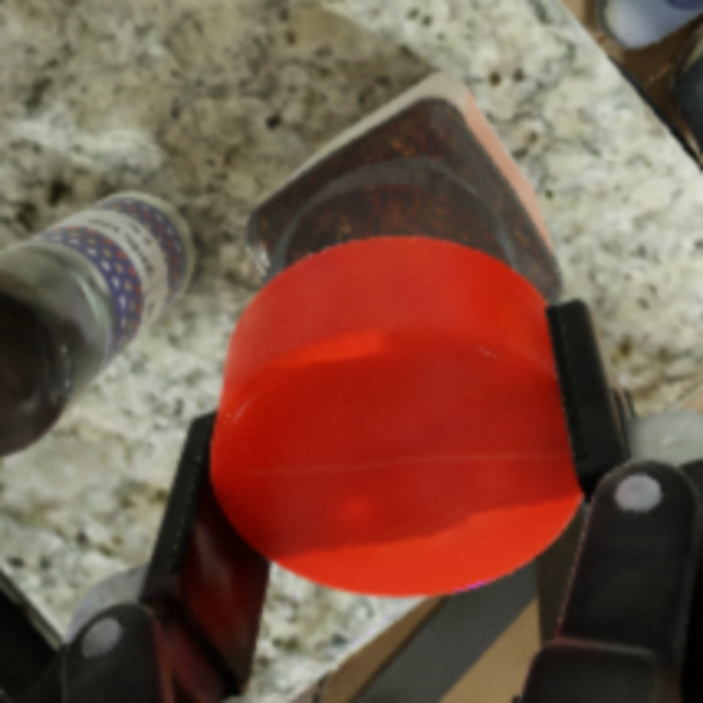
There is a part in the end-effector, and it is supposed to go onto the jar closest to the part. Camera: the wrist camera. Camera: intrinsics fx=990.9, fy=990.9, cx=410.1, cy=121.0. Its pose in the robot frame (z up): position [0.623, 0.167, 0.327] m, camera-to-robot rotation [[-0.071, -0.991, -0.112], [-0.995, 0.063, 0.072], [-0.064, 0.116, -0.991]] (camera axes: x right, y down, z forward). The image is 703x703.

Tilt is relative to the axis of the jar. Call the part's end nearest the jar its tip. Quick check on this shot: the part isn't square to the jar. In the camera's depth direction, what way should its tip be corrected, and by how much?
Away from the camera, 21°

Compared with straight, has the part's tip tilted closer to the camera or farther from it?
Closer to the camera.

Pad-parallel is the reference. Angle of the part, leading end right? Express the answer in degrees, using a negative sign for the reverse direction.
0

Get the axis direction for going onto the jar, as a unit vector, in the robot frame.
[0.00, 0.00, -1.00]

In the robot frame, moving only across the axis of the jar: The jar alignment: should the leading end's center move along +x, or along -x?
+x

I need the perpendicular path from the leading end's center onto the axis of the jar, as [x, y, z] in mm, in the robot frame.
[1.3, 3.5, 0.0]

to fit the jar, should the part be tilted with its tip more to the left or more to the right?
right
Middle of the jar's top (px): (389, 314)
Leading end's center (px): (397, 371)
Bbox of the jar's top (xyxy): [258, 183, 522, 441]
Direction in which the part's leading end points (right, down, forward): [-0.02, -0.49, 0.87]
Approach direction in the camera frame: [0.06, -0.12, 0.99]
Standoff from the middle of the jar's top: 26.7 mm
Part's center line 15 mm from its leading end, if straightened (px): (389, 408)
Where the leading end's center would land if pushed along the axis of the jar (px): (408, 320)
